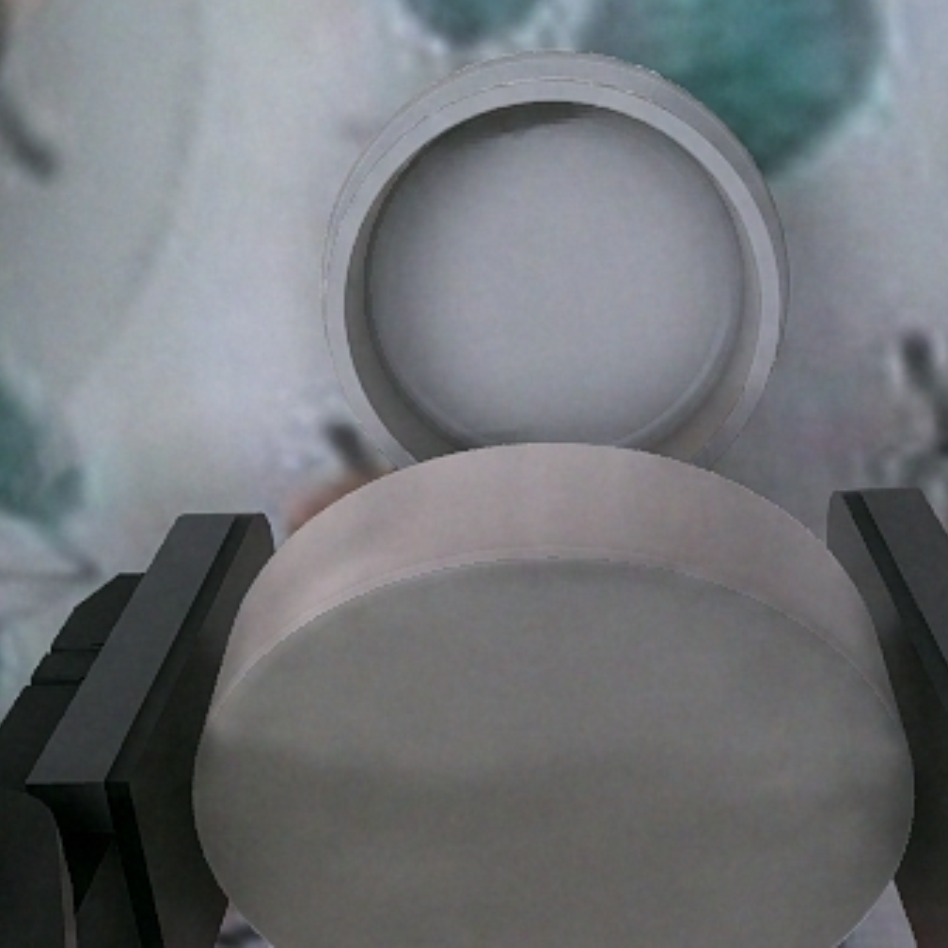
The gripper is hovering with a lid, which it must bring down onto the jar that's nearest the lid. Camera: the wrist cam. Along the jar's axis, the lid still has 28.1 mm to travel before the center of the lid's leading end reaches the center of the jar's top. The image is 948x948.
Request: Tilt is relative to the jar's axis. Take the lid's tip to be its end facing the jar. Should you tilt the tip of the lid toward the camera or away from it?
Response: away
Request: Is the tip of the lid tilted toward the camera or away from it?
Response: toward
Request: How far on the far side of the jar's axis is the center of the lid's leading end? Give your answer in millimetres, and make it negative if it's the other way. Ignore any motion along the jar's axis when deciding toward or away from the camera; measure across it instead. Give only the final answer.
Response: 26.0
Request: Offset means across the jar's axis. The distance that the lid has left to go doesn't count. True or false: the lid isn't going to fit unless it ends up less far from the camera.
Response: True
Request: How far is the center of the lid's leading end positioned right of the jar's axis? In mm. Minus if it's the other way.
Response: 1.5
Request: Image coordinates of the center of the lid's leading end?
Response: [552, 707]
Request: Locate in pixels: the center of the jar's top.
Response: [552, 313]
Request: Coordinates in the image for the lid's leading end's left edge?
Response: [226, 698]
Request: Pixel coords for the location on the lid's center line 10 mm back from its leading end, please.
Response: [552, 809]
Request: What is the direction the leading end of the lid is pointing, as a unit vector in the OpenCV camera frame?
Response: [0.01, -0.54, 0.84]
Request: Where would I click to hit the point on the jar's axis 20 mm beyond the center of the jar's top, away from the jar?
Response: [548, 359]
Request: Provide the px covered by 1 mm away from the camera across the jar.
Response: 10.5
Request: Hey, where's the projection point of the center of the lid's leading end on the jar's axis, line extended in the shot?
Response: [546, 383]
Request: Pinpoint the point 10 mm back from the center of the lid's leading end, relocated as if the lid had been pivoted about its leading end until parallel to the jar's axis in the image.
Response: [550, 772]
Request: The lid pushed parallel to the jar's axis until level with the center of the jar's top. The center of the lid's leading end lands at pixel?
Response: [556, 574]
